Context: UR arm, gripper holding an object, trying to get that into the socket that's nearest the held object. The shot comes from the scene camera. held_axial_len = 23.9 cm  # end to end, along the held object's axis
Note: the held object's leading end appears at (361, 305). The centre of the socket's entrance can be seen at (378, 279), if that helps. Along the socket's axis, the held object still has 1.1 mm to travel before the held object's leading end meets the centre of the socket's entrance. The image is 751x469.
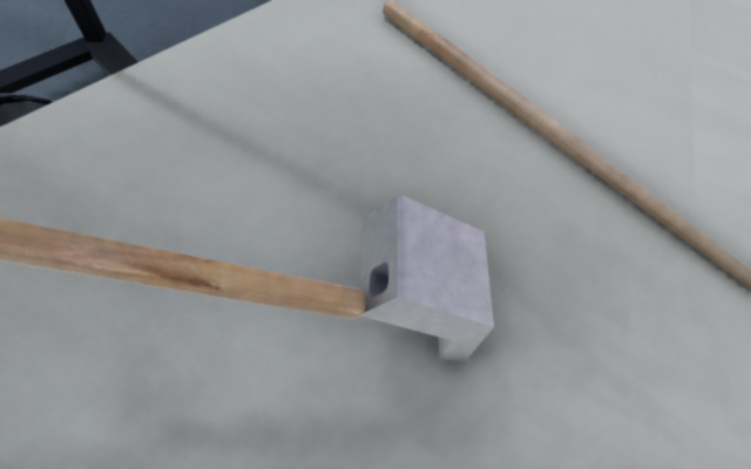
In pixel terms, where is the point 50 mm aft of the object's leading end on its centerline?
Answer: (164, 269)

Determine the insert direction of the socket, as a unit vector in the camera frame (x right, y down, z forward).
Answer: [0.80, 0.31, 0.51]

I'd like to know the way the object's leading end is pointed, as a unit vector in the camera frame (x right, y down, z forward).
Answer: [0.89, 0.22, 0.39]

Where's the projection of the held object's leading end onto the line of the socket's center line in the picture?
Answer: (375, 278)

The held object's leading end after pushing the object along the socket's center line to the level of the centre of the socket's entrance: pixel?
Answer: (365, 306)

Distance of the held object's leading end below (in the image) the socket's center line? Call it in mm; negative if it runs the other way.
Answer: 7.8

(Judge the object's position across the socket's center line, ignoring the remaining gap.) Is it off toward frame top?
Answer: No

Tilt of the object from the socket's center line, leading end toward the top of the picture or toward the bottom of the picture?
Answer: Up

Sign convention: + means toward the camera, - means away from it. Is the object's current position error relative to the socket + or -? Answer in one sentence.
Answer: The error is -.

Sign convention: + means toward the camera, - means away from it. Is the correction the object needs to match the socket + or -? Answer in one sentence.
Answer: The correction is +.

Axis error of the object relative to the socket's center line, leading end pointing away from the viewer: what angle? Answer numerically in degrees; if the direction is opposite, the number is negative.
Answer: -8

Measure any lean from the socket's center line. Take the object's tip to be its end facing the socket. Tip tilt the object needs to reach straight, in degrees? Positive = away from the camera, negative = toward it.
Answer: +8°
